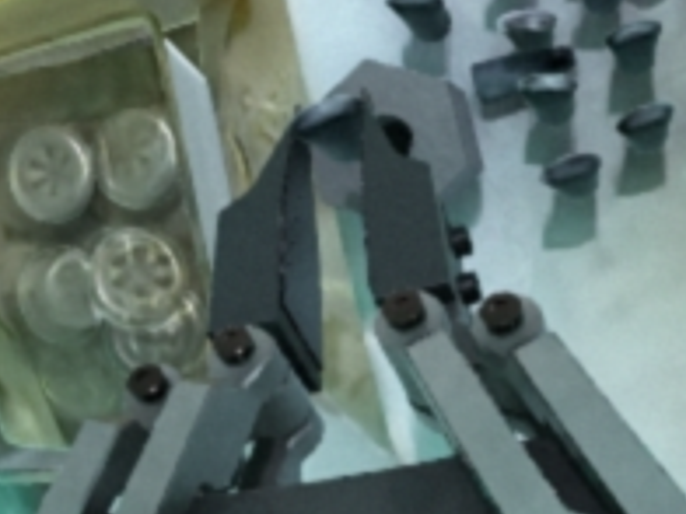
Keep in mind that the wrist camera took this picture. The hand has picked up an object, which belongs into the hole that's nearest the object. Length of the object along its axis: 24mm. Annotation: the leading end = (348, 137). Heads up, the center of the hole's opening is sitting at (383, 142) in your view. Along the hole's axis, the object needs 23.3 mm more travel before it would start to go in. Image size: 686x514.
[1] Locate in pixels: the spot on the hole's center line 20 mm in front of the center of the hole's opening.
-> (360, 135)
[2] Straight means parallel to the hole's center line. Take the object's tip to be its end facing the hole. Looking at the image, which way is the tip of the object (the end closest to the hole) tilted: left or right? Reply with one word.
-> left
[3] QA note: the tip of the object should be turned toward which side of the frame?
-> Right
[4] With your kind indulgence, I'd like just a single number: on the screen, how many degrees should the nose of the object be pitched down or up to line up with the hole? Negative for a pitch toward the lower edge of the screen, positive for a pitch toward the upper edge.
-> +5.8°
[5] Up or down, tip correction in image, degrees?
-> Up 5.8°
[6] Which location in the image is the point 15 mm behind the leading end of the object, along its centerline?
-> (332, 124)
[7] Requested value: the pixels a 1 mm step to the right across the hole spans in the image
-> 4.3
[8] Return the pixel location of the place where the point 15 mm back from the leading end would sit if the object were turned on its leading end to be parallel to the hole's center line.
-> (326, 131)
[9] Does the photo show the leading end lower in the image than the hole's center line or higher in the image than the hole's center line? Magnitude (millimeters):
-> Lower, 1 mm
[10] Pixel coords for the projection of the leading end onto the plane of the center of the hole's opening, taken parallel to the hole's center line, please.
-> (376, 145)
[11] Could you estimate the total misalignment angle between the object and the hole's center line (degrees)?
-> 7.4 degrees
